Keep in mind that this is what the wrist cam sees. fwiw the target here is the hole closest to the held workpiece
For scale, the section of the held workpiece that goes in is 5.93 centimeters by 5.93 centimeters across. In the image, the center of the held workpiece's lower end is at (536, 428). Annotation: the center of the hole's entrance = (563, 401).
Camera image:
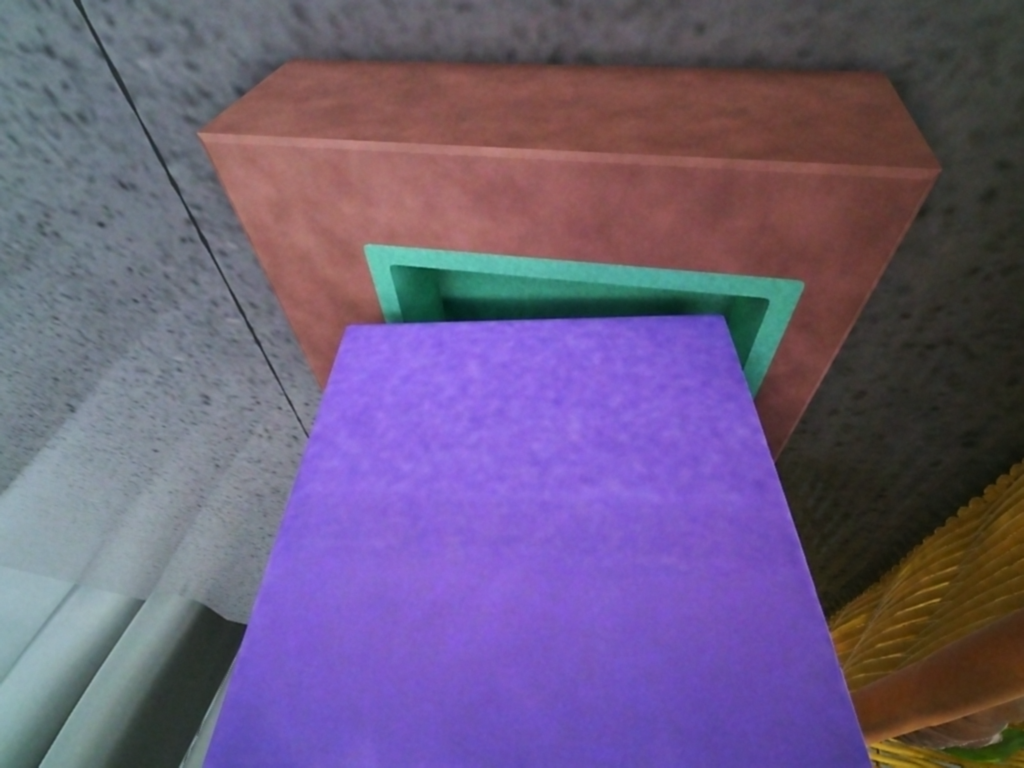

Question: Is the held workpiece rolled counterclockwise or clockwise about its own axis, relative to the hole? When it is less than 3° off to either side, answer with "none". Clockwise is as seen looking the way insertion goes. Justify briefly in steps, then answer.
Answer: Across its leading end, its midline runs from (388, 431) to (689, 425)
Matched to the hole, that would run from (387, 429) to (688, 427)
So it's rolled about 1° counterclockwise
Answer: none
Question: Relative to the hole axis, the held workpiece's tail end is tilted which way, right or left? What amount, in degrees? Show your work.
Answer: Leading end at (536, 428)
50 mm back along its center line: (537, 724)
If it were straight, that would be at (471, 715)
The difference has a component of 65.9 px right
At about 7.31 px/mm, that's 65.9 / 7.31 = 9.0 mm
Its tail end leans asin(9.0 / 50) = 10° that way, so its leading end points left
Answer: right, 10°
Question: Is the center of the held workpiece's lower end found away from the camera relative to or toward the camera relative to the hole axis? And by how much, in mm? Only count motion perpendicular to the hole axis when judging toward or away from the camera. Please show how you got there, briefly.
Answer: Leading end at (536, 428), hole at (563, 401)
Gap along the axis ≈ 5.3 mm
Pushed straight in, it lands at (540, 407)
Its miss has a component of 10.9 px away from the camera
Scale that way ≈ 3.1 px/mm
Offset = 10.9 / 3.1 = 3.5 mm
Answer: away, 3.5 mm
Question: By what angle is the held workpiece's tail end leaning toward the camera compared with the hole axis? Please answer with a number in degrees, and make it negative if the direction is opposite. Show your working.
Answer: If it were straight, the held workpiece would be seen about 54° from end-on
It's seen about 54° from end-on
Its tail end leans 54 - 54 = 0°
Answer: 0
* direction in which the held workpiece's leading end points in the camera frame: [0.03, -0.76, 0.65]
